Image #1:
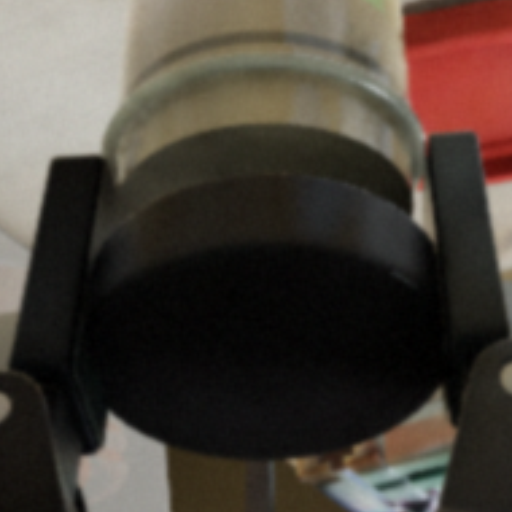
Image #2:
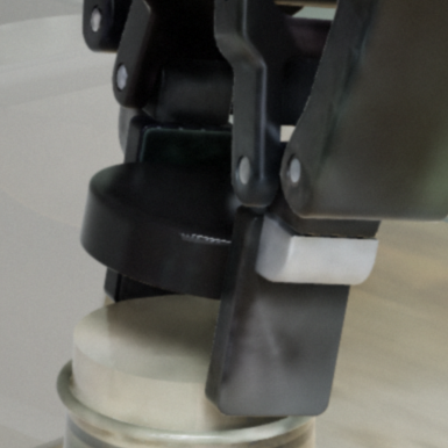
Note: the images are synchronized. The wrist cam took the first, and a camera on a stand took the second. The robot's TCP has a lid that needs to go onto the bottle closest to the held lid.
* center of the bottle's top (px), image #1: (266, 216)
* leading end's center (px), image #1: (269, 295)
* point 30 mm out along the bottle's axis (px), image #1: (267, 401)
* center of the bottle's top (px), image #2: (194, 336)
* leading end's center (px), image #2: (213, 259)
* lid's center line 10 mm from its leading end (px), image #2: (222, 207)
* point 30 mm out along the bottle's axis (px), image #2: (200, 184)
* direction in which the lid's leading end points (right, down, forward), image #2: [-0.19, 0.95, 0.26]
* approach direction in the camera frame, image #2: [-0.07, 0.94, 0.33]
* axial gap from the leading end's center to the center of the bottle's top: 15.5 mm
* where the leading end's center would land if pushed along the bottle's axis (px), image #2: (209, 336)
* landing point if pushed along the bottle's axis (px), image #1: (269, 205)
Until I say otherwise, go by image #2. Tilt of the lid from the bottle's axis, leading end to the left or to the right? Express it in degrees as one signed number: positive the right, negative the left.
-7
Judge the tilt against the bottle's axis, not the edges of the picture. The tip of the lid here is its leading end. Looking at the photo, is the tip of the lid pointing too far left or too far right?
It's pointing too far left.
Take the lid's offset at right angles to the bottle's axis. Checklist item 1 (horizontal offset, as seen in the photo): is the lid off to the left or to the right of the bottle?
Right
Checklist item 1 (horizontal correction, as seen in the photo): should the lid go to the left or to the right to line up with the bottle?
Left
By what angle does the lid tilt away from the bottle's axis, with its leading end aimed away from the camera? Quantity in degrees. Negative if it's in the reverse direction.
-3
